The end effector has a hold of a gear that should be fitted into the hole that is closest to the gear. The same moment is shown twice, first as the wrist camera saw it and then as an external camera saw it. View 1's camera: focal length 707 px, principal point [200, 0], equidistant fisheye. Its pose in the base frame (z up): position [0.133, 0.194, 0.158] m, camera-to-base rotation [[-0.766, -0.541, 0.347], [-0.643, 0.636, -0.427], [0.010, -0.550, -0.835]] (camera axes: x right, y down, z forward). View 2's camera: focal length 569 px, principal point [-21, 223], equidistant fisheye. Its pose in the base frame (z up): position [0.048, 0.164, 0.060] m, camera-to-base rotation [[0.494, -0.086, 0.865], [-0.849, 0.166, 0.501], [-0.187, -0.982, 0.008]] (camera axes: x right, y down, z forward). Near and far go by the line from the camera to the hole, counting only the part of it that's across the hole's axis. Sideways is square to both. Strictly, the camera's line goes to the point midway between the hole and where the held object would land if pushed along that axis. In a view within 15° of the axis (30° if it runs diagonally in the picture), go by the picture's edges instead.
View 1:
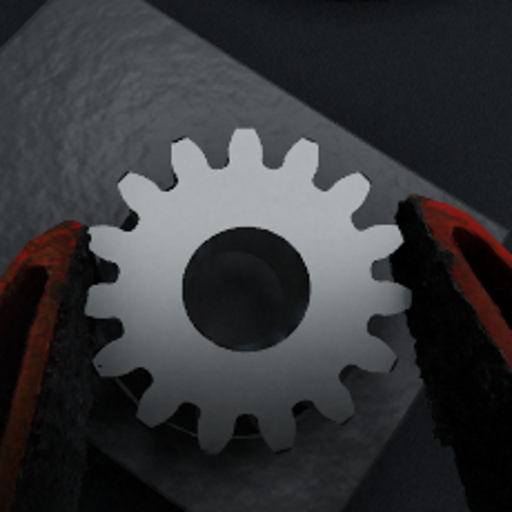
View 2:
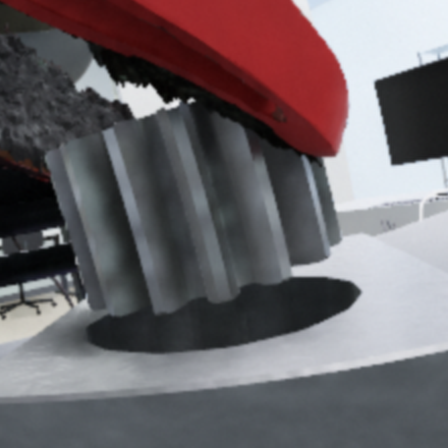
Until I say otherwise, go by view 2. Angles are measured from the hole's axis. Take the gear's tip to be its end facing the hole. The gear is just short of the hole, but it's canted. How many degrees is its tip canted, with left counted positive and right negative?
-5°
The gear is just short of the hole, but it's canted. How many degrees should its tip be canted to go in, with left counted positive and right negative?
+5°
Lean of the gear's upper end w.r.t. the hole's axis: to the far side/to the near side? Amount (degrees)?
near side, 4°
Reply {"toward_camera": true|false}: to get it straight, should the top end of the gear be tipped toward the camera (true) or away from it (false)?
{"toward_camera": false}
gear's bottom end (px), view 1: [234, 299]
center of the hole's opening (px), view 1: [231, 303]
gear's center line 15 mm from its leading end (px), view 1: [240, 293]
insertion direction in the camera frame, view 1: [-0.01, 0.55, 0.84]
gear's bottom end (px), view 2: [214, 269]
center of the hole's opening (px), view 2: [221, 308]
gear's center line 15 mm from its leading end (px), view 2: [190, 178]
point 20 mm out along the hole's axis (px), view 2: [201, 186]
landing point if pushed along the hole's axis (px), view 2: [220, 309]
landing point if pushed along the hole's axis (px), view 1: [232, 305]
